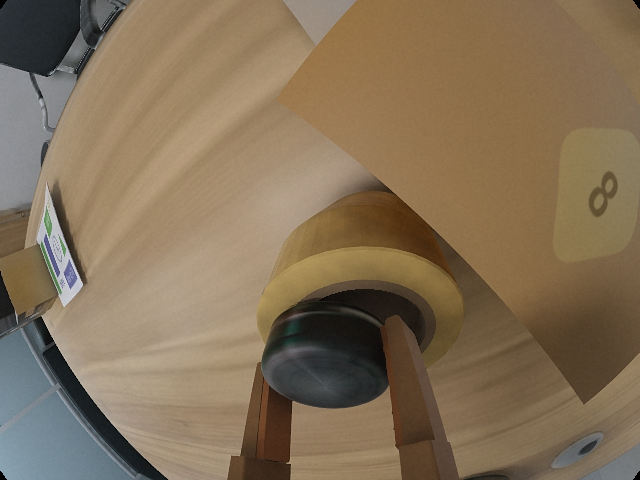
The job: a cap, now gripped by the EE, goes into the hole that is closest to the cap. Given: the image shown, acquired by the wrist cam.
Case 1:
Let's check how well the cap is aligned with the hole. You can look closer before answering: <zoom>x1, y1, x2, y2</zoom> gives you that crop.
<zoom>180, 120, 520, 460</zoom>
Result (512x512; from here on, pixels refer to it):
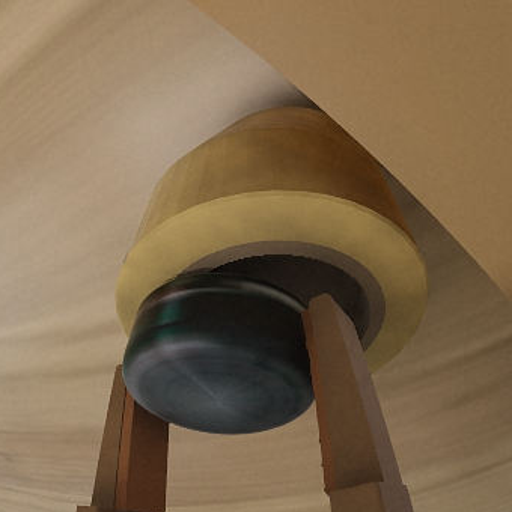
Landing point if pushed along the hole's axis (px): [226, 331]
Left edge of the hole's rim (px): [175, 324]
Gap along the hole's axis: 0.0017 m
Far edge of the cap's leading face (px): [227, 384]
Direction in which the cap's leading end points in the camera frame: [0.11, -0.50, 0.86]
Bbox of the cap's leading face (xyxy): [135, 271, 318, 384]
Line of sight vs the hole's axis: 51 degrees
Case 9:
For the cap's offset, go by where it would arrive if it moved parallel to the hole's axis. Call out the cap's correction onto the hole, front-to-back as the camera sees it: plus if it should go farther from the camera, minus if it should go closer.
-1.7 mm
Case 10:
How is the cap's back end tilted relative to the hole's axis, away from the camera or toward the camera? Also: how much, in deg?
0 degrees
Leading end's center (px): [226, 337]
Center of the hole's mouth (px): [273, 328]
